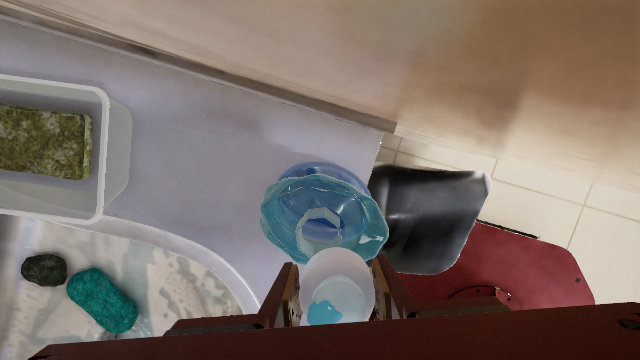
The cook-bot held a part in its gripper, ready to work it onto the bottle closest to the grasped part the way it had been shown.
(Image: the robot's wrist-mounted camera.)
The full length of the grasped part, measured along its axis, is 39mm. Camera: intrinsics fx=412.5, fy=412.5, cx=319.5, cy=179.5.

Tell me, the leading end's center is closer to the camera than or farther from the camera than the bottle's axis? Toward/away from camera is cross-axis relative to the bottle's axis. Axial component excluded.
farther
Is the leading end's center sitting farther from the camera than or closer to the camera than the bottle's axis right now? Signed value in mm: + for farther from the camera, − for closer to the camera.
9.9
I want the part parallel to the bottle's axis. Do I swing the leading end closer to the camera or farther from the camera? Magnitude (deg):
4° closer
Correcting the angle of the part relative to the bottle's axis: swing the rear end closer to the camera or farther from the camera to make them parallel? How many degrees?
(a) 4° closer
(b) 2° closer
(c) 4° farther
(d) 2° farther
c
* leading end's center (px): (336, 281)
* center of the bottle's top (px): (318, 237)
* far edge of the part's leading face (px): (335, 315)
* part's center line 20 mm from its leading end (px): (337, 296)
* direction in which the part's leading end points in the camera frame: [0.03, -0.06, 1.00]
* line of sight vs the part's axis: 17°
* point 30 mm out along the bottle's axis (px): (316, 255)
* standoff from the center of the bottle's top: 34.8 mm
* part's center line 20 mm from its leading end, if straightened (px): (337, 300)
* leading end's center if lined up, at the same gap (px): (316, 259)
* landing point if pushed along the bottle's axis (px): (335, 256)
